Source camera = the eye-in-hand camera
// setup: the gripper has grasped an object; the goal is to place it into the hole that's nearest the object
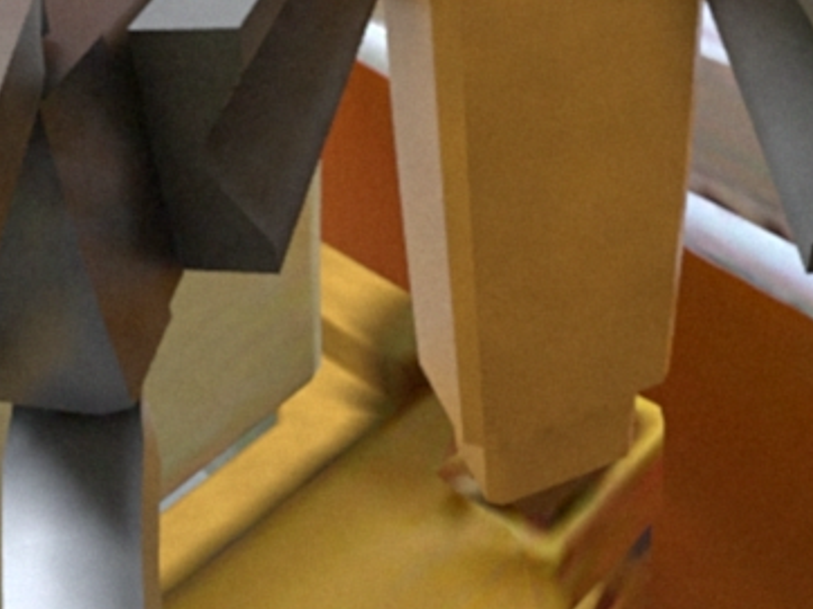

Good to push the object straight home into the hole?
No. Tilt the object's top 5° to the left, pivoting on its lower end. Roll it 25° anticlockwise, as seen from its top. Move the object 1.0 mm to the right and 5.0 mm away from the viewer. Then guide it straight in.
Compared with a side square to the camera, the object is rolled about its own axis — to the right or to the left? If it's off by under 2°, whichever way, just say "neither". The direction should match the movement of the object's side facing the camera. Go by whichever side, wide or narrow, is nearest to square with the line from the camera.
Right
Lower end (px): (544, 446)
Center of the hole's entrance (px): (550, 445)
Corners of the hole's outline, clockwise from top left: (460, 472), (560, 378), (636, 418), (538, 521)
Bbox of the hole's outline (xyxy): [460, 378, 636, 521]
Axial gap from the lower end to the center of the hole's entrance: 6.3 mm
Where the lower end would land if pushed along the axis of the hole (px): (547, 469)
